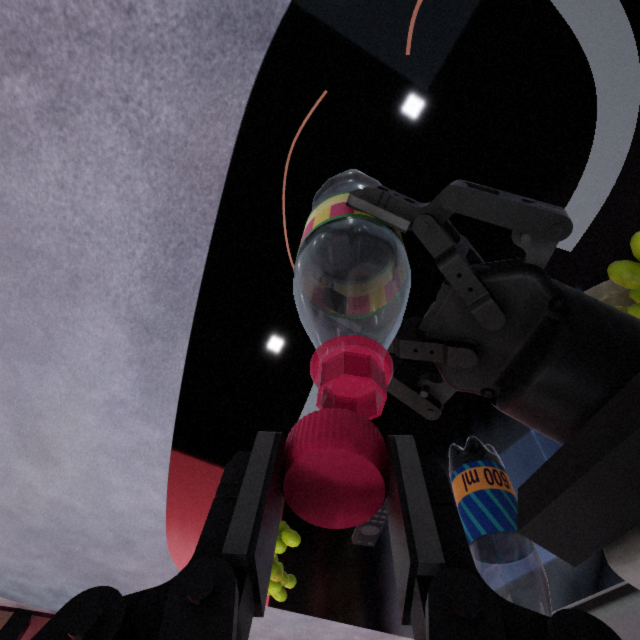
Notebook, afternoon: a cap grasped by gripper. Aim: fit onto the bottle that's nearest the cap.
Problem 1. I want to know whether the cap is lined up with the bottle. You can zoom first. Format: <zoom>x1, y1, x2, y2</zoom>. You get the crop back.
<zoom>240, 330, 450, 540</zoom>
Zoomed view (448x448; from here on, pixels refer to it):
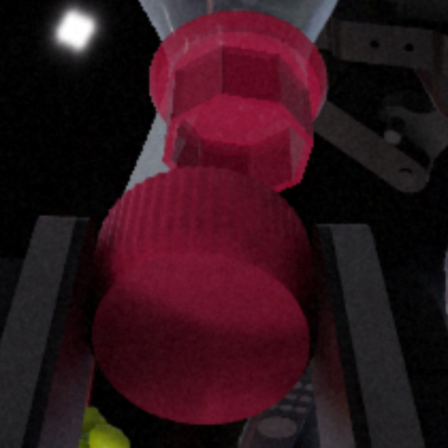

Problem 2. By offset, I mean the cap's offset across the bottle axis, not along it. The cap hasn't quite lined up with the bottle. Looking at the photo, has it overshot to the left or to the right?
It has overshot to the left.

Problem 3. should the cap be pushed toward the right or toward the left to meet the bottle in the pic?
toward the right

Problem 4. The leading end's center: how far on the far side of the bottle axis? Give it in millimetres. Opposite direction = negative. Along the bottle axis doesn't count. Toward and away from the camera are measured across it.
+0.1

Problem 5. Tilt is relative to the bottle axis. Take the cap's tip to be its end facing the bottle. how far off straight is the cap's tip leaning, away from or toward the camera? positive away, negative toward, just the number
+13°

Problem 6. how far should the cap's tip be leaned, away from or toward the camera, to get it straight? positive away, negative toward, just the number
-13°

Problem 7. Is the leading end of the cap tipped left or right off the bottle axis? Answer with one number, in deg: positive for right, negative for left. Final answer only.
0
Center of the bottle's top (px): (237, 151)
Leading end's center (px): (203, 257)
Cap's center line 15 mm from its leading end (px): (200, 336)
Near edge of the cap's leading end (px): (203, 165)
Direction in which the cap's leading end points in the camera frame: [0.06, -0.34, 0.94]
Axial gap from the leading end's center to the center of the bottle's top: 21.0 mm
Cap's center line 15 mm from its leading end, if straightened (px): (199, 355)
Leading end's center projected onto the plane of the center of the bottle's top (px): (206, 151)
